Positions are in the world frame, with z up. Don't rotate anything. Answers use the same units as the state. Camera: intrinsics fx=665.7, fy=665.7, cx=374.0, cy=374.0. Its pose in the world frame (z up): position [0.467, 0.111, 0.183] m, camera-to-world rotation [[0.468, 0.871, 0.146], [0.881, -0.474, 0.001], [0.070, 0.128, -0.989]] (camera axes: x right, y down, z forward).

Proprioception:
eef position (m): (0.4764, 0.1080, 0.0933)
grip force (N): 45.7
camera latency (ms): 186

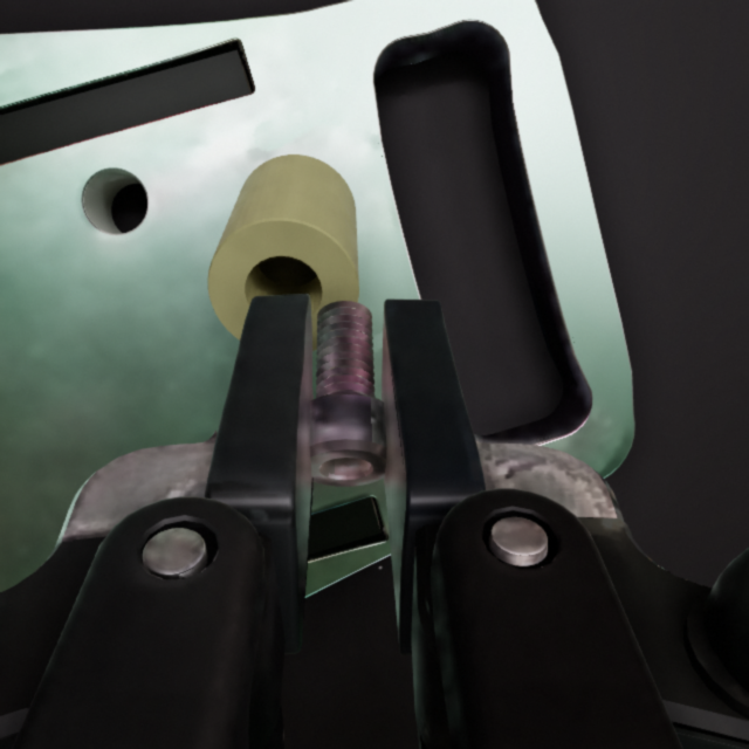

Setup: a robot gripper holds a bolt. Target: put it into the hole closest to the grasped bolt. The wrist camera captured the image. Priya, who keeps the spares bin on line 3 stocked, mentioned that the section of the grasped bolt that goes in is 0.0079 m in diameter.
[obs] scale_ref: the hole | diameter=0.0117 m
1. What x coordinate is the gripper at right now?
0.4764 m
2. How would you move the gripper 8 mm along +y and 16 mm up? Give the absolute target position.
(0.4764, 0.1160, 0.1093)
